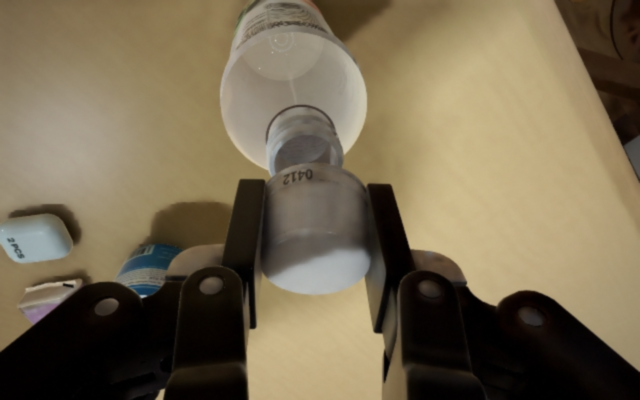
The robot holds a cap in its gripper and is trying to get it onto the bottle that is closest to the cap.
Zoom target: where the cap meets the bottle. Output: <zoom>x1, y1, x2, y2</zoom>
<zoom>210, 70, 430, 290</zoom>
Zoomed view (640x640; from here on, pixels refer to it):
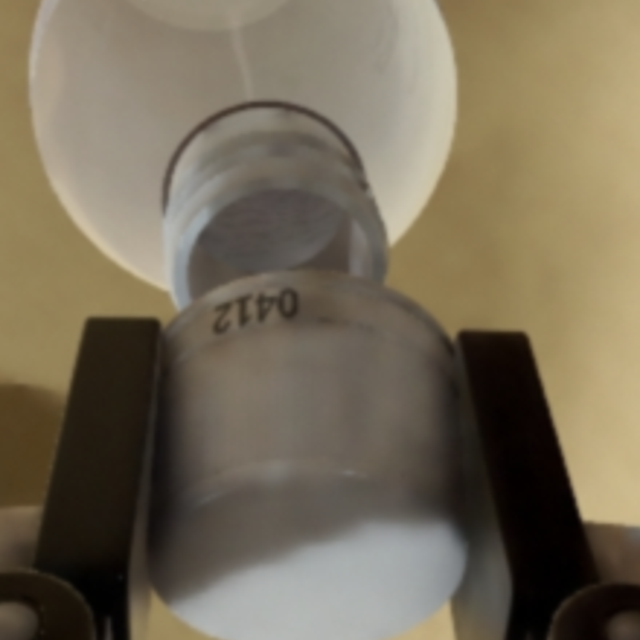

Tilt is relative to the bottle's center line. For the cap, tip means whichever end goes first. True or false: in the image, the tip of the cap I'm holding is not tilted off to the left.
True

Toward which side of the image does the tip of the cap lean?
Right

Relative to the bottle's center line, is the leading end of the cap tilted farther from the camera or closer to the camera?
closer

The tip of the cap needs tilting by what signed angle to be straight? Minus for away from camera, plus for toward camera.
-13°

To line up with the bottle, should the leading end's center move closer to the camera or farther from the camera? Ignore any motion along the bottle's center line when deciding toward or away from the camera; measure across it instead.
closer

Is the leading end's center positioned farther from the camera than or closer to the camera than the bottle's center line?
farther

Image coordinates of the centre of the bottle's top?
(280, 274)

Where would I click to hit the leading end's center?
(304, 385)

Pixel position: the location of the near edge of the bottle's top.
(260, 176)

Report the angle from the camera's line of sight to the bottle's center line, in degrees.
28

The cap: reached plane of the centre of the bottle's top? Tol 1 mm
no

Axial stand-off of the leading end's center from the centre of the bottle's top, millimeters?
20.8 mm

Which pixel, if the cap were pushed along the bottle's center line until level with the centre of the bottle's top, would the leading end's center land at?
(284, 289)

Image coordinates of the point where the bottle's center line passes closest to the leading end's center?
(299, 369)
